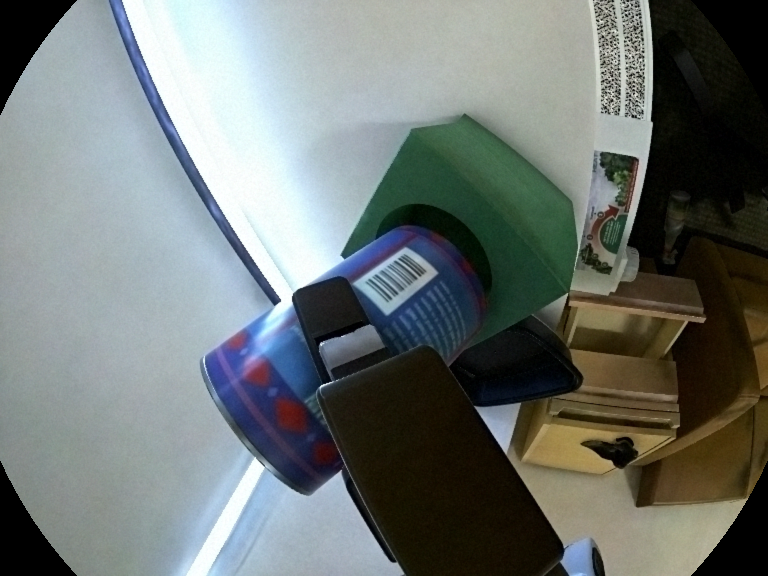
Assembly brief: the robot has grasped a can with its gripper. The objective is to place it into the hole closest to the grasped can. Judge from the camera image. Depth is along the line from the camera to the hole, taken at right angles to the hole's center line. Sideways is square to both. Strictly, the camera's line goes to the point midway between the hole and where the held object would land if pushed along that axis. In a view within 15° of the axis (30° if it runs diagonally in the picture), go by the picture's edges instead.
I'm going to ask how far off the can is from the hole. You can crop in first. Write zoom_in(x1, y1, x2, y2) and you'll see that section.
zoom_in(150, 30, 590, 470)
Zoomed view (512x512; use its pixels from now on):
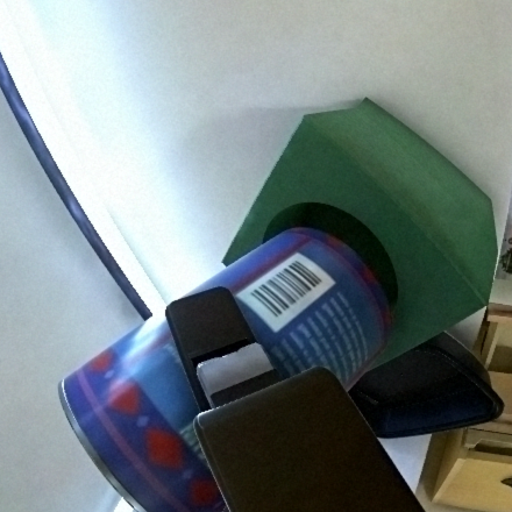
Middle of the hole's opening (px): [323, 278]
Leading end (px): [326, 297]
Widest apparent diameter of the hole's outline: 157 px
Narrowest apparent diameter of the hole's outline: 116 px
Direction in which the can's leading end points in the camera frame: [0.71, -0.53, 0.46]
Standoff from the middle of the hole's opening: 8.0 mm
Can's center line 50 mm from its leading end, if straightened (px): [258, 363]
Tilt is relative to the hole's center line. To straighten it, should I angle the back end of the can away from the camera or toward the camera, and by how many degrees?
Toward the camera, 9.9 degrees
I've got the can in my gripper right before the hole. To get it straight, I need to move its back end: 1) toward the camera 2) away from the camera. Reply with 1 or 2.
1
